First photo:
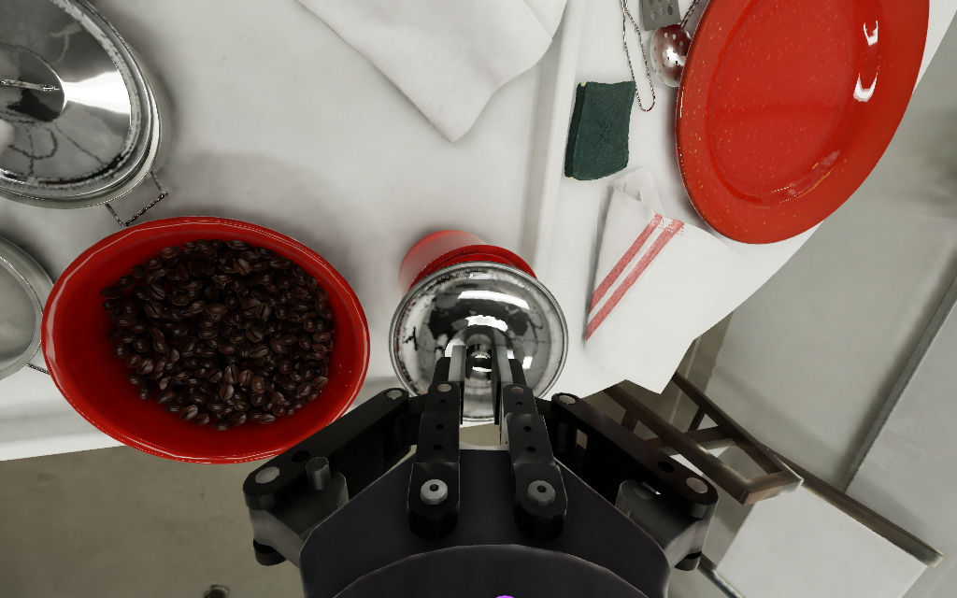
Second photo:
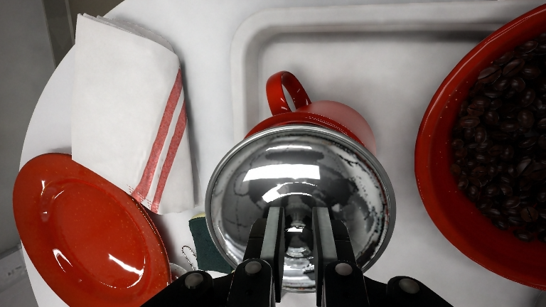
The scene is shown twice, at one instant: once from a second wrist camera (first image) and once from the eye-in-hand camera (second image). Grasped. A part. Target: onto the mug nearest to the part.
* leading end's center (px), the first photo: (479, 346)
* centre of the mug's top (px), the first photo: (477, 319)
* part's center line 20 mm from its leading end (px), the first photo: (479, 365)
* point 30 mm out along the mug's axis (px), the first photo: (492, 341)
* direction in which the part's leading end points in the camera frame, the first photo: [-0.01, -0.35, 0.94]
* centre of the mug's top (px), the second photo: (299, 185)
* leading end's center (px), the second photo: (297, 214)
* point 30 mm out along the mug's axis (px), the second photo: (283, 208)
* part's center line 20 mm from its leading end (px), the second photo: (297, 237)
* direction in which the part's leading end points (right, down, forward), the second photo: [0.08, -0.33, 0.94]
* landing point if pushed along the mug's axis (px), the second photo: (313, 187)
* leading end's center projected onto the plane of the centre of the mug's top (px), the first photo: (463, 320)
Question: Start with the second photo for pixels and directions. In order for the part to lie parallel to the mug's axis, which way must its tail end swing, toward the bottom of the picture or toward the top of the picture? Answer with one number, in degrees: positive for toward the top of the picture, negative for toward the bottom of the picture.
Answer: 0
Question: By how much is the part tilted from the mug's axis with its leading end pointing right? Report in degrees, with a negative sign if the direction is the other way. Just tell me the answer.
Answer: -16
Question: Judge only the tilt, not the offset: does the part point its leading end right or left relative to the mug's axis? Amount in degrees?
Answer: left, 16°
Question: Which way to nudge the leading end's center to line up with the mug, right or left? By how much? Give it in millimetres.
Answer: left, 9.0 mm
